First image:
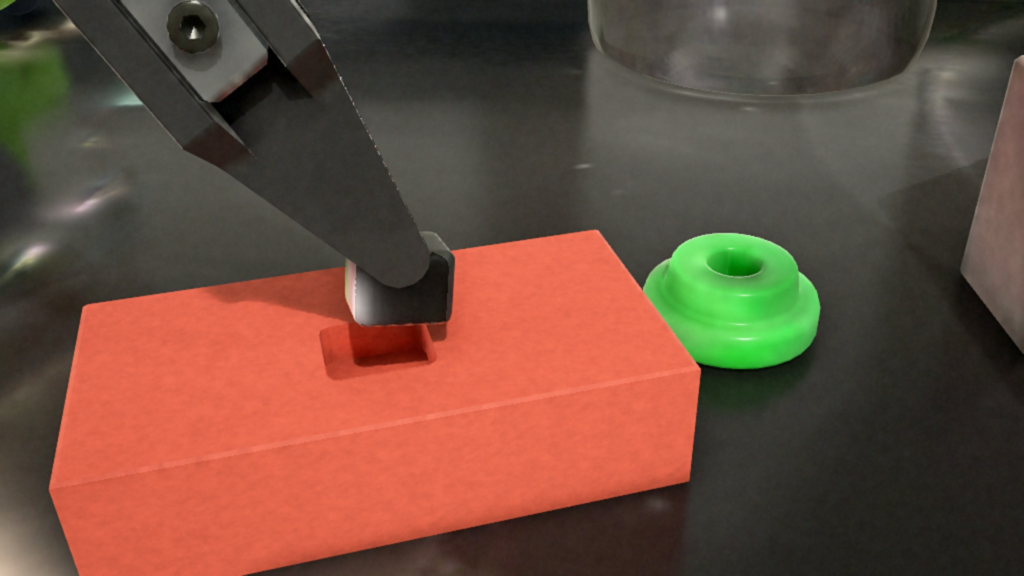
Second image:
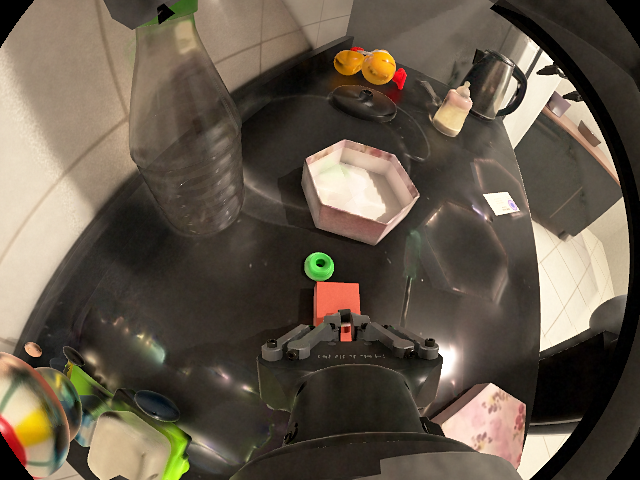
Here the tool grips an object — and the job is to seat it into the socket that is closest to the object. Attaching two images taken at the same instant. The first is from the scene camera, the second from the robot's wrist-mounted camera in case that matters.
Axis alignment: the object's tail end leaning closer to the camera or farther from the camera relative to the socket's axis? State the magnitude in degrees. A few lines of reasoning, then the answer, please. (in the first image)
If it were straight, the object would be seen about 57° from end-on
It's seen about 69° from end-on
Its tail end leans 69 - 57 = 12° farther from the camera, so its leading end points closer to the camera
Answer: 12° farther

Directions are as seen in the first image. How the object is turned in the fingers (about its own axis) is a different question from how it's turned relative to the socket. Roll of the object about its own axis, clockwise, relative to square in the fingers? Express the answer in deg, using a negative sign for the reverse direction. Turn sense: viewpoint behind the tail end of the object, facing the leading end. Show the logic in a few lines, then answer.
Across its leading end, its midline runs from [349, 315] to [443, 311]
Square in the fingers, that would run from [349, 314] to [444, 313]
So it's rolled about 5° counterclockwise
Answer: -5

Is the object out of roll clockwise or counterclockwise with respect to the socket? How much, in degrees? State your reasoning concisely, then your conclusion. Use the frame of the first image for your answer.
Across its leading end, its midline runs from [349, 315] to [443, 311]
Matched to the socket, that would run from [349, 315] to [444, 312]
So it's rolled about 2° counterclockwise
Answer: 2° counterclockwise

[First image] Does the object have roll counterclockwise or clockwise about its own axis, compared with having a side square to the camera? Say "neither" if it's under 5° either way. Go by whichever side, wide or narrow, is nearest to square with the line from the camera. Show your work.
Across its leading end, its midline runs from [349, 315] to [443, 311]
Square to the camera, that would run from [349, 312] to [445, 315]
So it's rolled about 12° counterclockwise
Answer: counterclockwise
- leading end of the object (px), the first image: [397, 313]
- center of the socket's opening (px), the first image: [377, 345]
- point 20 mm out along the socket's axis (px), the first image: [364, 225]
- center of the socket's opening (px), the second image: [342, 324]
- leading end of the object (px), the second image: [344, 319]
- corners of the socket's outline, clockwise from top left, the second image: [335, 316], [349, 316], [349, 332], [335, 332]
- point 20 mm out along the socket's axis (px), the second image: [347, 319]
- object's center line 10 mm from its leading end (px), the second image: [344, 315]
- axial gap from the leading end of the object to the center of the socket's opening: 5.3 mm
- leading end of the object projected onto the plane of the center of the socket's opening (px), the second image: [343, 321]
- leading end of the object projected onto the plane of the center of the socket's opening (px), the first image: [400, 343]

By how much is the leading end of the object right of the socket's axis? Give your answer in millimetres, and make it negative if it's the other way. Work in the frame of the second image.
+0.6

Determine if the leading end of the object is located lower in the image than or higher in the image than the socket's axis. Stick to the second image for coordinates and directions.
higher

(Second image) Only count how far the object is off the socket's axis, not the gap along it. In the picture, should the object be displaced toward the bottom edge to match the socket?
Yes
